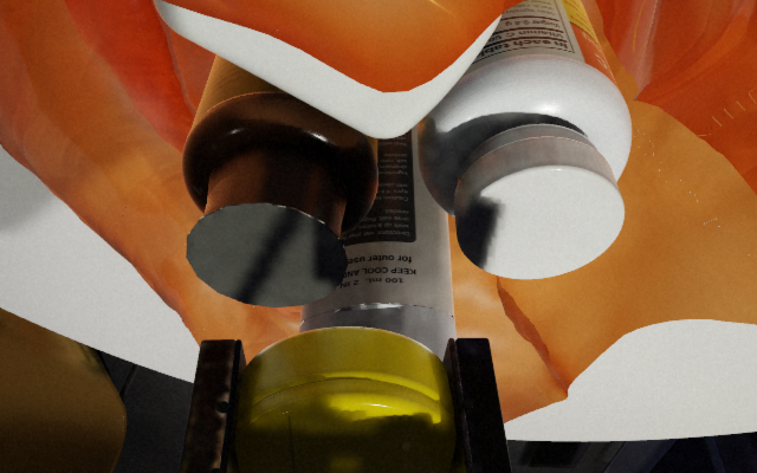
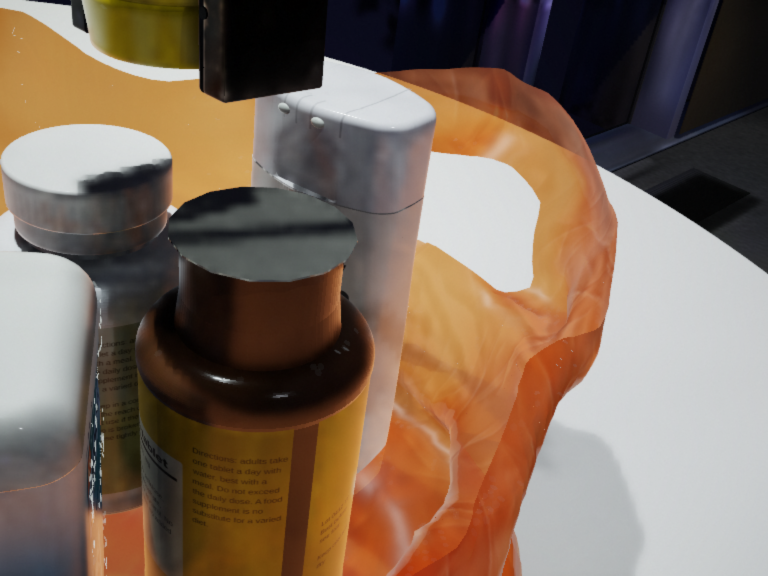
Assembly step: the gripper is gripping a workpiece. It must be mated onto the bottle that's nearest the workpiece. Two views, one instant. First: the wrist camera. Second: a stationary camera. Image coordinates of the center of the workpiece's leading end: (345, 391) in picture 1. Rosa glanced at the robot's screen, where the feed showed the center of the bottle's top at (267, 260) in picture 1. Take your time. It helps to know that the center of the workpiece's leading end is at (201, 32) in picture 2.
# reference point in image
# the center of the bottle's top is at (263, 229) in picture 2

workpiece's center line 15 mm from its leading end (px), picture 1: (346, 465)
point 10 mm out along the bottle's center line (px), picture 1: (261, 295)
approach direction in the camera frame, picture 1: [0.01, -0.74, 0.67]
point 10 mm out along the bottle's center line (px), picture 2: (266, 183)
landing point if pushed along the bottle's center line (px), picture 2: (199, 192)
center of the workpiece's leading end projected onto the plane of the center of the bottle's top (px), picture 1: (351, 258)
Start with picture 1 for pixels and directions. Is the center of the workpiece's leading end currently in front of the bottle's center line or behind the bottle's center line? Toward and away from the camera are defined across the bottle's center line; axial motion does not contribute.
in front
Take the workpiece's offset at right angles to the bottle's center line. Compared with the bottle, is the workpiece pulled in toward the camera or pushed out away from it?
Pulled in
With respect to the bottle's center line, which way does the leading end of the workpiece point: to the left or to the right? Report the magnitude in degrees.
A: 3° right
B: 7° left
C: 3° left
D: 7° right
C
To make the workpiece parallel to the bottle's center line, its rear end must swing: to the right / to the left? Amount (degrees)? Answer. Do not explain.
left, 3°
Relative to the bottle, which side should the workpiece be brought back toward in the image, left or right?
Left
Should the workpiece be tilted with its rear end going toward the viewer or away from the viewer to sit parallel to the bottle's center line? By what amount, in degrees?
away, 4°
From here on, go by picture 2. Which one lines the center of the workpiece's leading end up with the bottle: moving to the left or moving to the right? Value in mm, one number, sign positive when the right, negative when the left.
13
